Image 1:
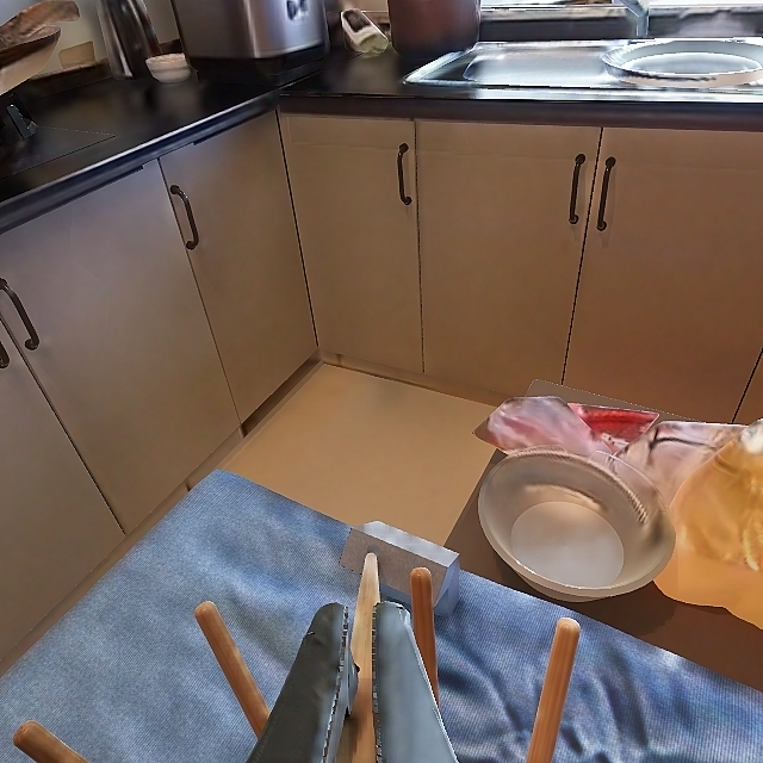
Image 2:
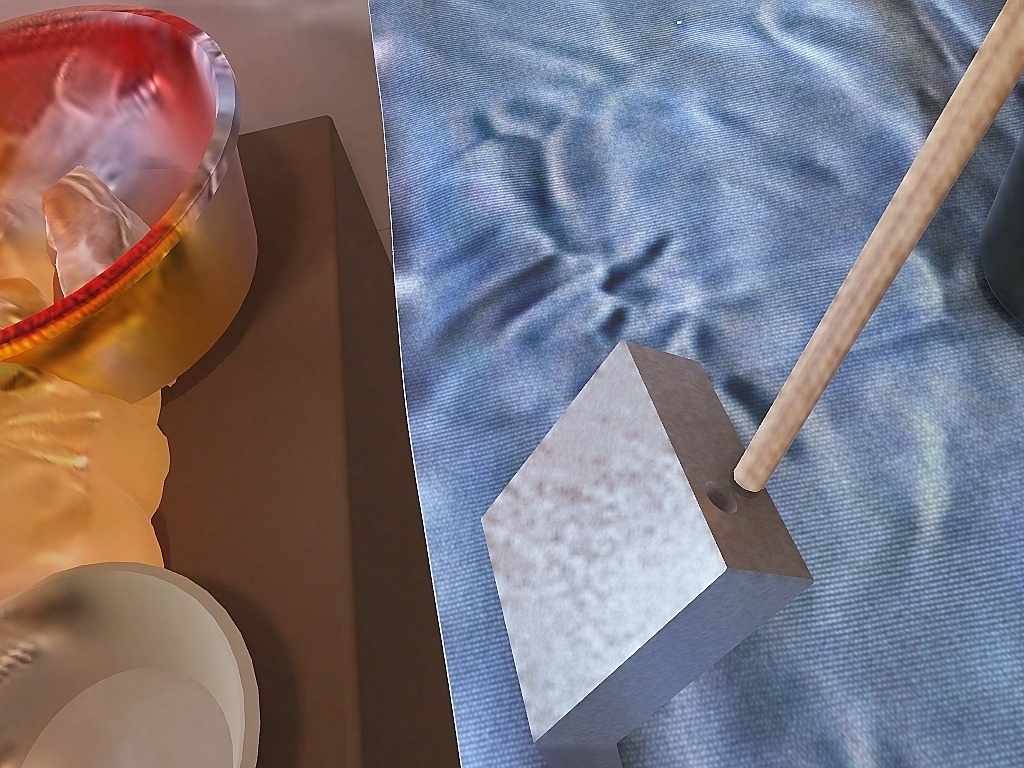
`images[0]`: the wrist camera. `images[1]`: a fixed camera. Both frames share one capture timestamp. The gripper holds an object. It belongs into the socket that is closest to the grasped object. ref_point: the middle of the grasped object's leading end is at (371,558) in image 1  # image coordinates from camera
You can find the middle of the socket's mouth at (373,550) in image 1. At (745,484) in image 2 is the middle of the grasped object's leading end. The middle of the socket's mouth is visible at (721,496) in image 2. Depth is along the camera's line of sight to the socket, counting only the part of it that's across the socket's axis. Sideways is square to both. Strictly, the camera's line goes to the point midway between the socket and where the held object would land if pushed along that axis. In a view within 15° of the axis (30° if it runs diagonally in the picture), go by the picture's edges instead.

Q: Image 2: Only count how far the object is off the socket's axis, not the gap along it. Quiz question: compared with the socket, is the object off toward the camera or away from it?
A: Away from it

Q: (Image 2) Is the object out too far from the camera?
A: Yes

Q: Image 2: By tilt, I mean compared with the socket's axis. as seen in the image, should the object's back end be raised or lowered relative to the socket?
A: it should be lowered.

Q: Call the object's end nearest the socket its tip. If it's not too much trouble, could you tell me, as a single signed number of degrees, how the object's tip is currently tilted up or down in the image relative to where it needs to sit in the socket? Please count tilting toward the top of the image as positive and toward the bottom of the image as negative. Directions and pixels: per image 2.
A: -13°
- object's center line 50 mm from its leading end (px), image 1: (370,572)
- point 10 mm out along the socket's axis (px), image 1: (368,552)
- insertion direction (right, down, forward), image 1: [0.22, 0.18, 0.96]
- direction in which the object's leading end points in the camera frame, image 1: [-0.01, 0.18, 0.98]
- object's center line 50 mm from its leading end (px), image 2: (904,221)
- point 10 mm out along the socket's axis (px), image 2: (758,460)
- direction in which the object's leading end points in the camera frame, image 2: [-0.35, 0.83, 0.43]
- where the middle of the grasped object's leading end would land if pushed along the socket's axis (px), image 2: (734,496)
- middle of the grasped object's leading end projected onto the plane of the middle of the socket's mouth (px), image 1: (372,557)
